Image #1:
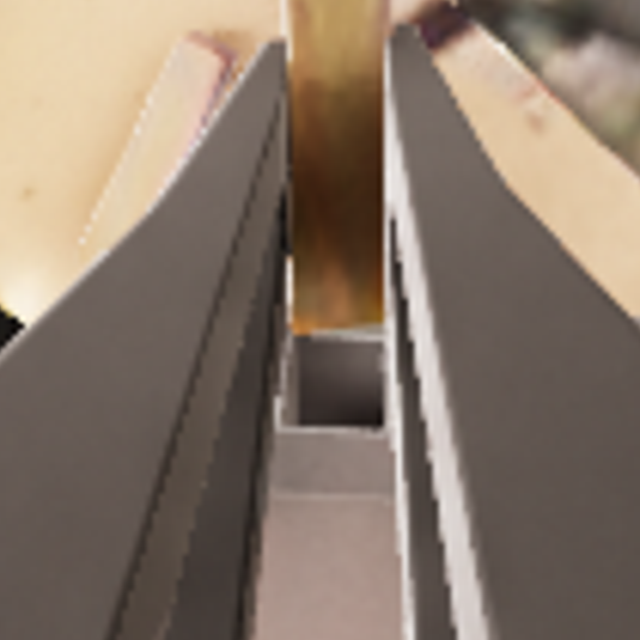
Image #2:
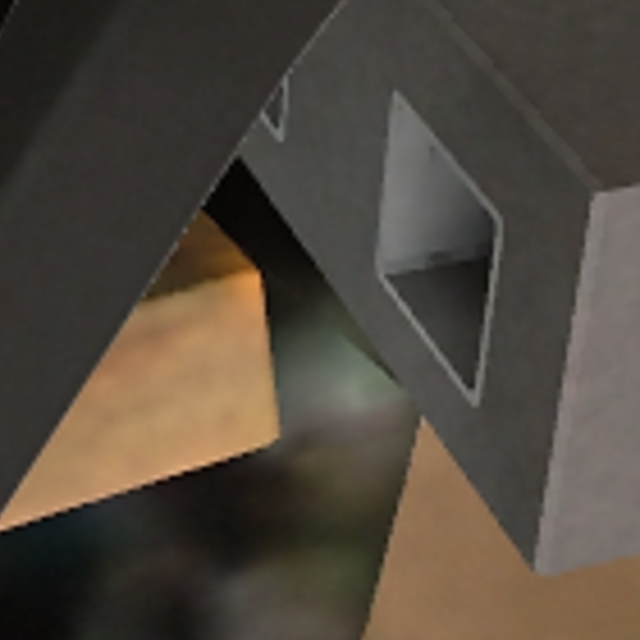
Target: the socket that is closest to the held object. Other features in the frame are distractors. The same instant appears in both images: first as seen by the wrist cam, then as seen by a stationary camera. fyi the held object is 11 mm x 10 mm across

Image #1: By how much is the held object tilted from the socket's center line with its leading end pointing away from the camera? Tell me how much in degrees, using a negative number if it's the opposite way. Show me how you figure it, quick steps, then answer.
If it were straight, the held object would be seen about 41° from end-on
It's seen about 47° from end-on
Its rear end leans 47 - 41 = 6° away from the camera, so its leading end points toward the camera
=> -6
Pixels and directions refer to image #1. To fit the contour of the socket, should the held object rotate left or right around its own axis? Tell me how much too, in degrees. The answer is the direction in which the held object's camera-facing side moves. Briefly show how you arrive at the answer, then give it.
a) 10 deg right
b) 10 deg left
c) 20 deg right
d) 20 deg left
Across its leading end, its midline runs from [289, 301] to [384, 290]
Matched to the socket, that would run from [289, 294] to [384, 297]
So it's rolled about 10° right
=> b
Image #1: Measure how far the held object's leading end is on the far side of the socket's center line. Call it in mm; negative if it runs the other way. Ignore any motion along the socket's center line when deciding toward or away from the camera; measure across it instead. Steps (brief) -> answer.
Image #1: leading end at [337, 295], socket at [335, 380]
Image #2: leading end at [233, 312], socket at [435, 247]
Let g be the gap along the axis, d the offset away from image #1's camera, and s the offset to the right in image #1
s ≈ 0.0 mm
In image #1 it looks 8.0 mm out along the axis: 0.6 g + 0.8 d = 8.0
In image #2 it looks 10.6 mm out along the axis: 0.92 g + 0.22 d + 0.33 s = 10.6
Solving: g = 11.1 mm, d = 1.7 mm
=> +1.7
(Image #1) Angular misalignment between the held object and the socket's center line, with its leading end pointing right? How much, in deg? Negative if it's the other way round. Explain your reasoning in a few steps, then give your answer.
Leading end at [337, 295]
30 mm back along its center line: [336, 61]
If it were straight, that would be at [341, 80]
The difference has a component of 4.8 px left
At about 9.25 px/mm, that's 4.8 / 9.25 = 0.5 mm
Its rear end leans asin(0.5 / 30) = 1° that way, so its leading end points right
=> +1
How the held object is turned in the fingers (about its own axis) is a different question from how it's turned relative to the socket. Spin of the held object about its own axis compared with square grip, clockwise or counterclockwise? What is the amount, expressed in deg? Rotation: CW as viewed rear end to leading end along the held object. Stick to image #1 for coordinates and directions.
Counterclockwise, 6 deg
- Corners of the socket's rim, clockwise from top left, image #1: [291, 334], [388, 340], [384, 431], [278, 425]
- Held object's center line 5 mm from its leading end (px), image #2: [141, 339]
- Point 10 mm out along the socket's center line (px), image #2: [256, 281]
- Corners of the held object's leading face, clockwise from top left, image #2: [182, 183], [263, 269], [286, 445], [206, 350]
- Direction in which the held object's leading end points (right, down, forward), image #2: [0.92, -0.27, 0.28]
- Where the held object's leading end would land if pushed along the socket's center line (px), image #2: [433, 274]
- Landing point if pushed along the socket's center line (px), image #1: [335, 368]
